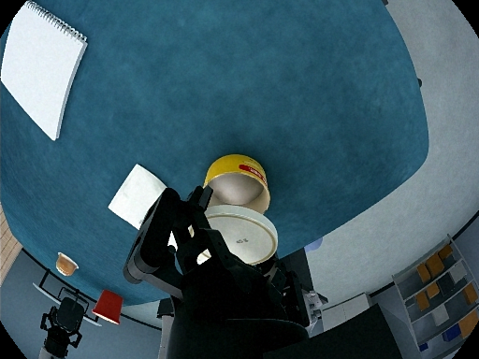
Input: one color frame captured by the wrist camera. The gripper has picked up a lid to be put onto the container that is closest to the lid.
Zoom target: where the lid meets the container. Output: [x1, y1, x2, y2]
[160, 150, 300, 290]
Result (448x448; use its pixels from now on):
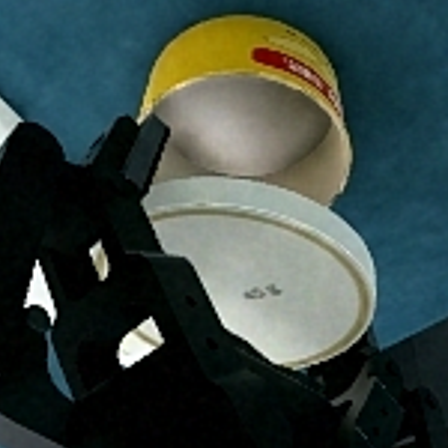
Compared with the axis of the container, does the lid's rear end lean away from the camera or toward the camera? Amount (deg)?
2 degrees away
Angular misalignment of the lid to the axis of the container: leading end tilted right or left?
Right
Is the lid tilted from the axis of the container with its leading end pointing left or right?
Right
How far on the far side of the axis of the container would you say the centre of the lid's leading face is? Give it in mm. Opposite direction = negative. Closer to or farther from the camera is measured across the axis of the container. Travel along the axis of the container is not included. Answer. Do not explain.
1.4
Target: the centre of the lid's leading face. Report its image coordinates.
(233, 277)
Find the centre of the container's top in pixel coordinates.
(239, 165)
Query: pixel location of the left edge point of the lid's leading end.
(99, 257)
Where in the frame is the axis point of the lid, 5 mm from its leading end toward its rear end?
(230, 292)
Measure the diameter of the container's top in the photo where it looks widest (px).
222
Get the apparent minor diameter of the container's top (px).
168
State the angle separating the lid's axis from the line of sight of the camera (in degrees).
54
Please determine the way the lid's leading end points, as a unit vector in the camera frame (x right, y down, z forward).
[0.11, -0.58, 0.80]
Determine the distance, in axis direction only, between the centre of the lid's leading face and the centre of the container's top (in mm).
44.6
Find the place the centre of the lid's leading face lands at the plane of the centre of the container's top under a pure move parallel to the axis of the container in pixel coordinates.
(239, 169)
